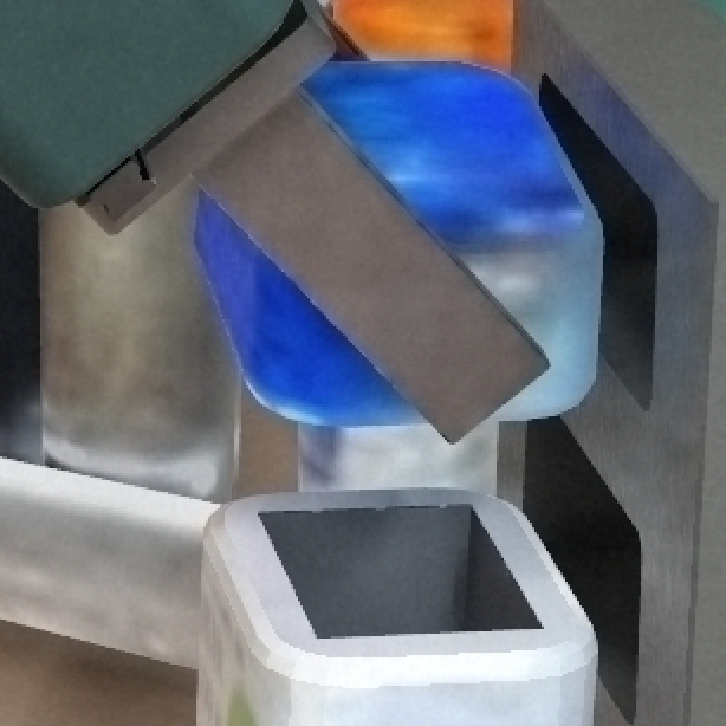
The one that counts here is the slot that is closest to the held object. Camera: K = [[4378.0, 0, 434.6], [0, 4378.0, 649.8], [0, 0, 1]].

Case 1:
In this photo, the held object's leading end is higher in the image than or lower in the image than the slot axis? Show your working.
Leading end at (564, 230), slot at (592, 236)
Gap along the axis ≈ 3.3 mm
Pushed straight in, it lands at (586, 229)
Its miss has a component of 8.1 px toward the top of the picture
Scale that way ≈ 6.94 px/mm
Offset = 8.1 / 6.94 = 1.2 mm
Answer: higher
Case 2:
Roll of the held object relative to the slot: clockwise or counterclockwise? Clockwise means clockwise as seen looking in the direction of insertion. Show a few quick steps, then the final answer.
Across its leading end, its midline runs from (559, 309) to (569, 149)
Matched to the slot, that would run from (562, 314) to (566, 144)
So it's rolled about 8° clockwise
Answer: clockwise
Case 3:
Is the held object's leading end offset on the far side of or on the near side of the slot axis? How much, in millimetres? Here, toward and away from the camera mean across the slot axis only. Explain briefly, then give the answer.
Leading end at (564, 230), slot at (592, 236)
Gap along the axis ≈ 3.3 mm
Pushed straight in, it lands at (586, 229)
Its miss has a component of 5.8 px to the far side
Scale that way ≈ 1.74 px/mm
Offset = 5.8 / 1.74 = 3.3 mm
Answer: far side, 3.3 mm
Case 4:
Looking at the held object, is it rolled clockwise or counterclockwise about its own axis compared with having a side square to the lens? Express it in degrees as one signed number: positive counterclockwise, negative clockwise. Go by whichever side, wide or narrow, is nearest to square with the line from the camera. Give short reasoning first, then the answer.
Across its leading end, its midline runs from (559, 309) to (569, 149)
Square to the camera, that would run from (569, 320) to (558, 139)
So it's rolled about 28° clockwise
Answer: -28
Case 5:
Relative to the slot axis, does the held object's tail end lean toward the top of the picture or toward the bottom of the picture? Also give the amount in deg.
down, 1 degree
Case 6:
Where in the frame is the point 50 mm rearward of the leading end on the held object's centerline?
(224, 252)
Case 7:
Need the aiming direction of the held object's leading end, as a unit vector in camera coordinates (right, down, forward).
[0.97, -0.08, 0.21]
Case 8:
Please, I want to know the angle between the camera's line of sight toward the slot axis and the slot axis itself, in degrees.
75 degrees
